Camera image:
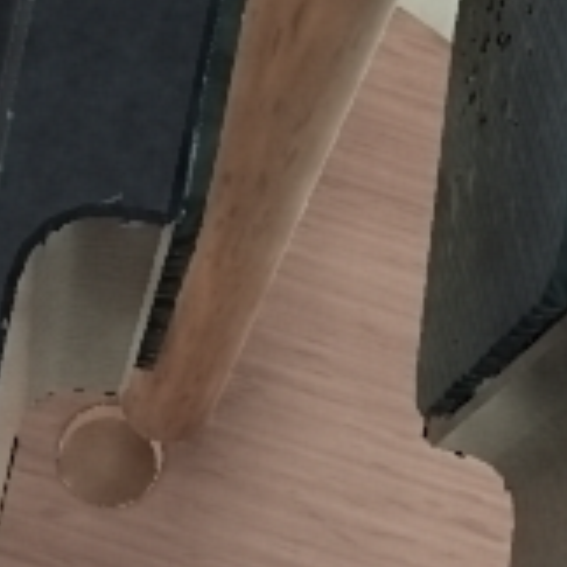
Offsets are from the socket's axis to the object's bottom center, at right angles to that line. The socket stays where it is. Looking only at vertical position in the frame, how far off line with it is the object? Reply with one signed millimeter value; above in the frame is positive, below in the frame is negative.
+7.0 mm
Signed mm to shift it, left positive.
6.6 mm
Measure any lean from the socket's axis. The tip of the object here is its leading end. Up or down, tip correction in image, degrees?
Up 4°
